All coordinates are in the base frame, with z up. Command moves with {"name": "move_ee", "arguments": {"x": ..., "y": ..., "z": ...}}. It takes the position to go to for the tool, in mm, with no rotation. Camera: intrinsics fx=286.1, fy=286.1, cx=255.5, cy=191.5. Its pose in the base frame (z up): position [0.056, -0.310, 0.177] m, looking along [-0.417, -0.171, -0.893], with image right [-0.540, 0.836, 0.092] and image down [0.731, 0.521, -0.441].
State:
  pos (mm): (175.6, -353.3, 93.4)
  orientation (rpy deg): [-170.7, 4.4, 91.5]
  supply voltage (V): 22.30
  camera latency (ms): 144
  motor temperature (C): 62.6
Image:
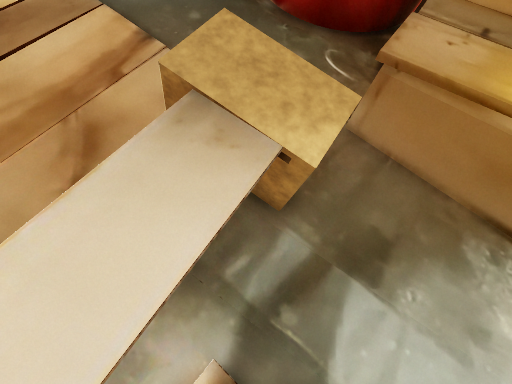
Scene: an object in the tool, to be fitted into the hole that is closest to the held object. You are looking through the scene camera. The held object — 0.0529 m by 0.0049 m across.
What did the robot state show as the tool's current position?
(175.6, -353.3, 93.4)
